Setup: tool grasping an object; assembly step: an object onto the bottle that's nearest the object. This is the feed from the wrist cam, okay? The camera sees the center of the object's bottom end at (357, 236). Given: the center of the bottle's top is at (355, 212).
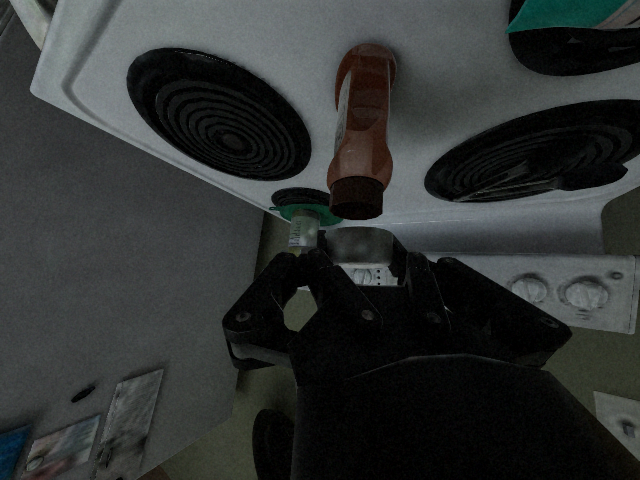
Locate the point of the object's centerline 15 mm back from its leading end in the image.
(357, 254)

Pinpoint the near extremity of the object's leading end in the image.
(358, 225)

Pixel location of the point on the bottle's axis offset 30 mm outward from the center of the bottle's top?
(353, 244)

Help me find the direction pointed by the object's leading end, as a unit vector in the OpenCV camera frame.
[0.05, -0.97, 0.23]

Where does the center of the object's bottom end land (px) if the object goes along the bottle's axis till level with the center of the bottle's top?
(359, 207)

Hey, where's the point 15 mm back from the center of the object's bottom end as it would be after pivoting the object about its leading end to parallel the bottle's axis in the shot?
(356, 254)

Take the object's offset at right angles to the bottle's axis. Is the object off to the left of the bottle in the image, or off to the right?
It's off to the right.

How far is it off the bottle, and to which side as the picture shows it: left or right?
3.1 mm to the right

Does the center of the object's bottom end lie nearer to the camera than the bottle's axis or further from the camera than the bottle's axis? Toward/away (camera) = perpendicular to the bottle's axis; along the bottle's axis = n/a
nearer

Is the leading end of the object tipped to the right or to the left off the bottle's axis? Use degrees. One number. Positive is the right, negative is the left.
-3

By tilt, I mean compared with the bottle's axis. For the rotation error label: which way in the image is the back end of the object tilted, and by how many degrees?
Right, 3°
